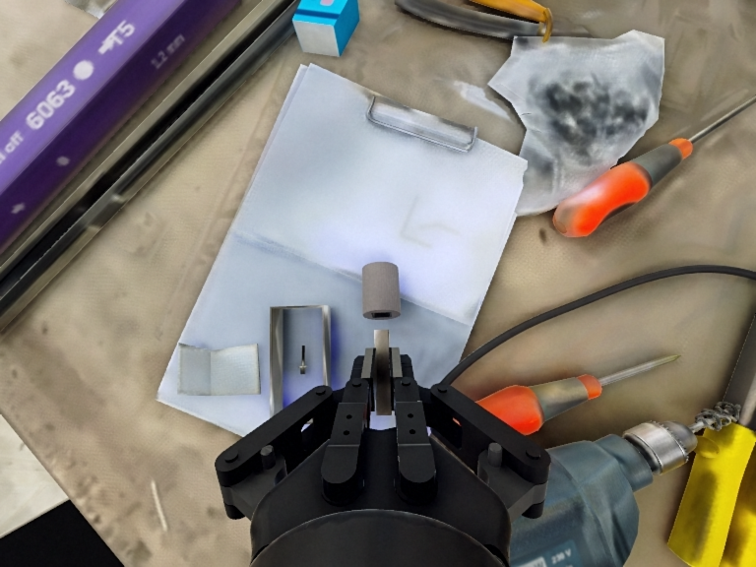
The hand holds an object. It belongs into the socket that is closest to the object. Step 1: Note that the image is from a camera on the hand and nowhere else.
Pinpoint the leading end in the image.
(381, 331)

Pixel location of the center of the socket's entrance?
(381, 315)

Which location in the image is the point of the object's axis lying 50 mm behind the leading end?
(384, 407)

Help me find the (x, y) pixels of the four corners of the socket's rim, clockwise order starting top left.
(373, 313), (389, 312), (389, 316), (374, 317)

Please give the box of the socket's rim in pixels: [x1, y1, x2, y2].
[373, 312, 389, 317]

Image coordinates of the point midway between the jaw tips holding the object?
(382, 365)

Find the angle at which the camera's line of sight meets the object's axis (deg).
78 degrees

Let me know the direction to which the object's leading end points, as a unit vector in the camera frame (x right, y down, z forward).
[-0.03, -0.93, 0.36]

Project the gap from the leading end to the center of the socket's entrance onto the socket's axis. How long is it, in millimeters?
11.0 mm

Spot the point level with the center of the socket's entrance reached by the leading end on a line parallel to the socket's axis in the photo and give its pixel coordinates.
(381, 315)

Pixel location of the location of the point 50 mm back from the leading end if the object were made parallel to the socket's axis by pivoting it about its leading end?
(384, 407)

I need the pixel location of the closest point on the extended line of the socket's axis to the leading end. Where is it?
(382, 330)

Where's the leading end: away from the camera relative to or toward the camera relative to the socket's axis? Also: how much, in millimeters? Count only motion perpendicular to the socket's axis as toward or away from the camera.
Unclear from this view: somewhere between 6.0 mm toward and 5.0 mm away. I'd look again from closer, or from another side.

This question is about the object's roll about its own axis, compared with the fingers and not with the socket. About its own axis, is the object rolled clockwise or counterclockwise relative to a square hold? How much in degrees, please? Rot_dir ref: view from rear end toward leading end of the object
Hard to tell from this view: probably between 9 degrees clockwise and 24 degrees counterclockwise. A closer look or another angle would help.

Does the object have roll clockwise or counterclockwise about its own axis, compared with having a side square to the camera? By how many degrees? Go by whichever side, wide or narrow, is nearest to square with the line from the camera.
Hard to tell from this view: probably between 18 degrees clockwise and 15 degrees counterclockwise. A closer look or another angle would help.

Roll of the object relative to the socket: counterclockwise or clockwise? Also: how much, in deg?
Hard to tell from this view: somewhere between 19 degrees clockwise and 14 degrees counterclockwise. I'd look again from closer, or from another side.
